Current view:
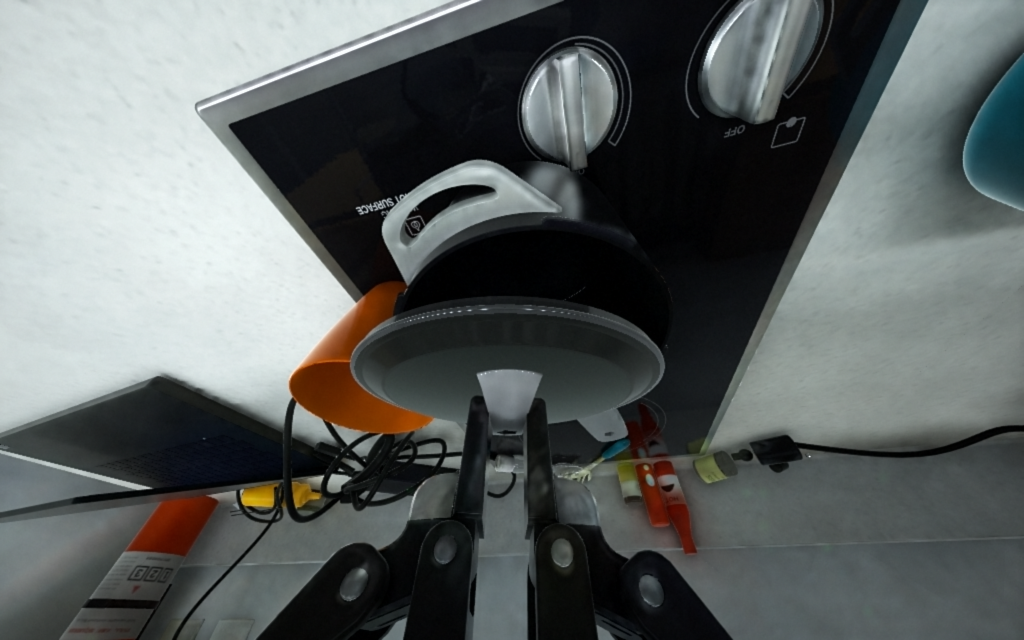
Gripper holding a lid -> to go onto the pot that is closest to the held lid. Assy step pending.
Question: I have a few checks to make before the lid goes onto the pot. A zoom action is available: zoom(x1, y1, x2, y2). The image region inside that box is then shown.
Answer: zoom(180, 0, 730, 550)
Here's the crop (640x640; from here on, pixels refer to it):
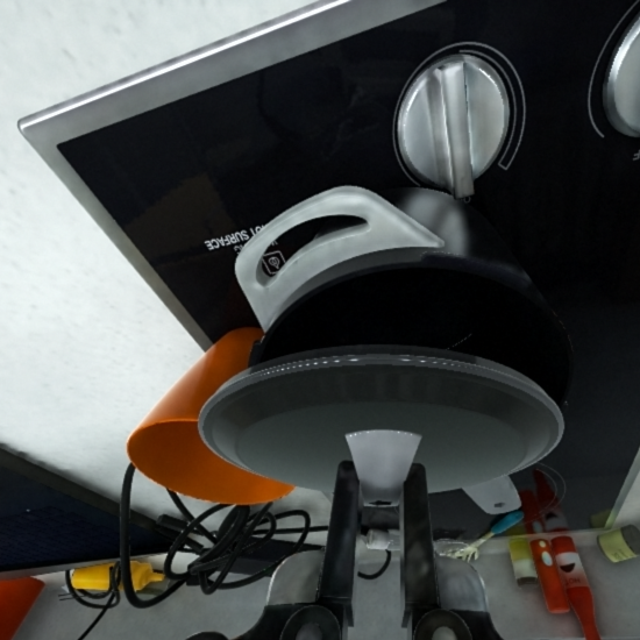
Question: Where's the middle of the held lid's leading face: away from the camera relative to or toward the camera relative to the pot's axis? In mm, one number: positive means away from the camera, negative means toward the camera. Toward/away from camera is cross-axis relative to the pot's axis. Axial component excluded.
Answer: 0.4
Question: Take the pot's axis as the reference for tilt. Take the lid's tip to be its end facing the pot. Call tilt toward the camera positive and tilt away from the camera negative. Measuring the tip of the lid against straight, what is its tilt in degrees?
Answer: +13.2°
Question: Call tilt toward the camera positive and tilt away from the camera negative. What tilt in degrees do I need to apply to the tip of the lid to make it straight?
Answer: -13.2°
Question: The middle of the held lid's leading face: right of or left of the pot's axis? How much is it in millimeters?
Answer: left, 10.7 mm
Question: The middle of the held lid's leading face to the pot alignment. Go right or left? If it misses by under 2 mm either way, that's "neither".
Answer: right
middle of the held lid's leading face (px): [381, 439]
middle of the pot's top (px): [410, 404]
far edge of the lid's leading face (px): [387, 481]
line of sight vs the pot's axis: 50.2°
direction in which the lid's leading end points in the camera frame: [0.00, -0.85, 0.53]
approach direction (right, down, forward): [0.00, -0.70, 0.71]
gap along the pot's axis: 15.0 mm
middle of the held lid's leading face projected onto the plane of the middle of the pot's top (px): [382, 405]
